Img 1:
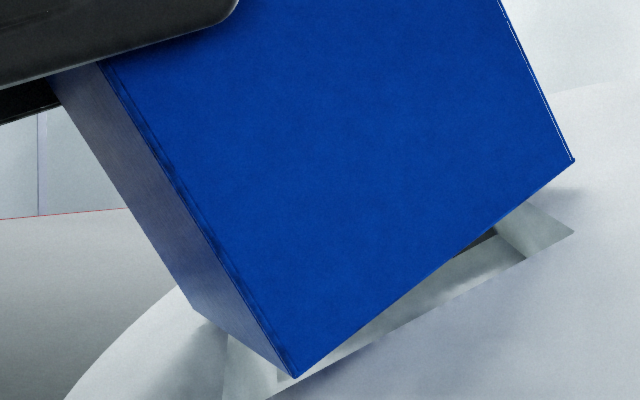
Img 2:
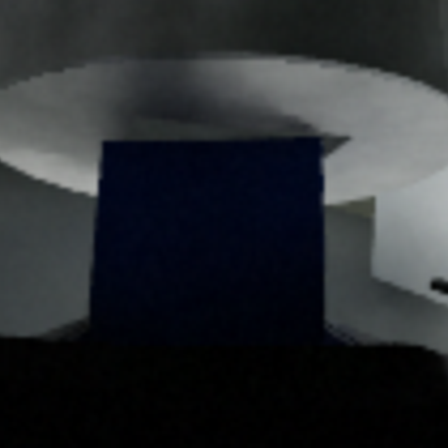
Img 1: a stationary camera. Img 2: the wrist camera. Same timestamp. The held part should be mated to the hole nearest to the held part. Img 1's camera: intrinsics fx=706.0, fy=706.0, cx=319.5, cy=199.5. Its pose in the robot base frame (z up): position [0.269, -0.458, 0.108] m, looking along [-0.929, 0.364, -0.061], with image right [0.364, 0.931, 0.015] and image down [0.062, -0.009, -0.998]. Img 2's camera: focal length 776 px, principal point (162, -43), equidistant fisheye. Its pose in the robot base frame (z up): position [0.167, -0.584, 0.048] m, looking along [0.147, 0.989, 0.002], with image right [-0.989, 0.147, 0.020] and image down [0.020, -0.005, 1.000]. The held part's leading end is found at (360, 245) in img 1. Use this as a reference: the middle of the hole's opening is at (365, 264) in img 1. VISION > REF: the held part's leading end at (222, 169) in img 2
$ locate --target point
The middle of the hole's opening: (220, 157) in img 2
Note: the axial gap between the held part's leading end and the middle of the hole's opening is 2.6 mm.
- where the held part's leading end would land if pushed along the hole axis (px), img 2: (223, 158)

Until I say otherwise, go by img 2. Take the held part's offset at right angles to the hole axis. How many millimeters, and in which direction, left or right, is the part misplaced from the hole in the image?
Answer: 0.7 mm, right

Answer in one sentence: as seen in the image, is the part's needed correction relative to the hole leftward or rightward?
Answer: Its needed correction is leftward.
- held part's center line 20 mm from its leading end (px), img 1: (292, 122)
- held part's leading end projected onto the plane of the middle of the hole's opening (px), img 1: (369, 260)
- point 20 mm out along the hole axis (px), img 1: (297, 142)
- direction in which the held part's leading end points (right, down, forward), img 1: [0.48, 0.85, 0.23]

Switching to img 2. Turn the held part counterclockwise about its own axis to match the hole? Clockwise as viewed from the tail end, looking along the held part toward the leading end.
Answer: no
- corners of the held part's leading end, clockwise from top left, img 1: (192, 310), (398, 167), (578, 160), (295, 381)

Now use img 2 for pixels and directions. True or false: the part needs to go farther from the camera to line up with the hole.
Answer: False
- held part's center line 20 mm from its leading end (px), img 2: (220, 257)

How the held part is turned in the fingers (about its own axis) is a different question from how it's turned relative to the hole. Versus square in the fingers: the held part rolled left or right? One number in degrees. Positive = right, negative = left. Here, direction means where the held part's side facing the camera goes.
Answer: -8

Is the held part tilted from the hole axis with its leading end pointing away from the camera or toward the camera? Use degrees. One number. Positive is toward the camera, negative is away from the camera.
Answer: 0
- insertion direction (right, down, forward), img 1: [0.47, 0.85, 0.24]
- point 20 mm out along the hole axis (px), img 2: (216, 244)

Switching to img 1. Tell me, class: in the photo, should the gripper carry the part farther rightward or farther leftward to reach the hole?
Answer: It should carry it farther leftward.

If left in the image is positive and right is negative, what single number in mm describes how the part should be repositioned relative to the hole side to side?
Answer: +0.7 mm
